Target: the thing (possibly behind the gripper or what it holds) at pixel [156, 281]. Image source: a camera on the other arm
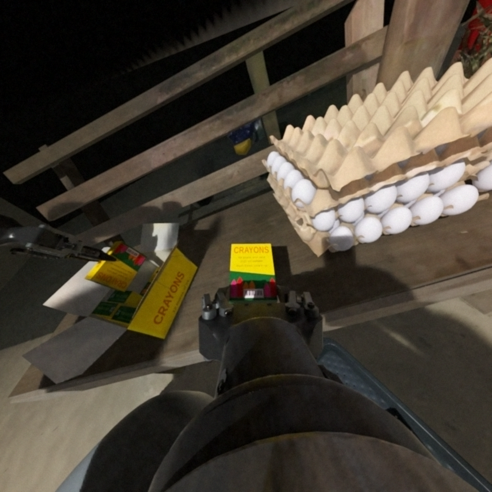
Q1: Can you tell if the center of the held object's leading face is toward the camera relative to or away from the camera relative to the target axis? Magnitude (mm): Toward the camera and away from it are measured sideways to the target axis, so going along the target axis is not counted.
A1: Can't tell exactly from this view: probably between 17.0 mm toward and 5.0 mm away. A closer look or another angle would help.
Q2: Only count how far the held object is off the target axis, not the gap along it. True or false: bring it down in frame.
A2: False
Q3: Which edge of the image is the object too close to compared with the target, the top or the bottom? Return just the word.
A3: bottom
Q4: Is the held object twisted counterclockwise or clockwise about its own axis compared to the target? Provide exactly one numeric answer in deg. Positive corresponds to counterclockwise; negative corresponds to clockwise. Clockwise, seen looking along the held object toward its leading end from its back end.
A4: 2
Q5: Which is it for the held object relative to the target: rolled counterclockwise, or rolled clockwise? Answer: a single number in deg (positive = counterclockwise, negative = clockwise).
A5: 2
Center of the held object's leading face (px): (133, 272)
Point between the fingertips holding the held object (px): (113, 260)
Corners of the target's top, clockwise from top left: (157, 267), (173, 267), (154, 298), (137, 296)
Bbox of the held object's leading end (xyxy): [117, 256, 147, 291]
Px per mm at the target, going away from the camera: 0.2
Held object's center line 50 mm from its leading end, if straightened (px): (114, 261)
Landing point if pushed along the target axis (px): (154, 285)
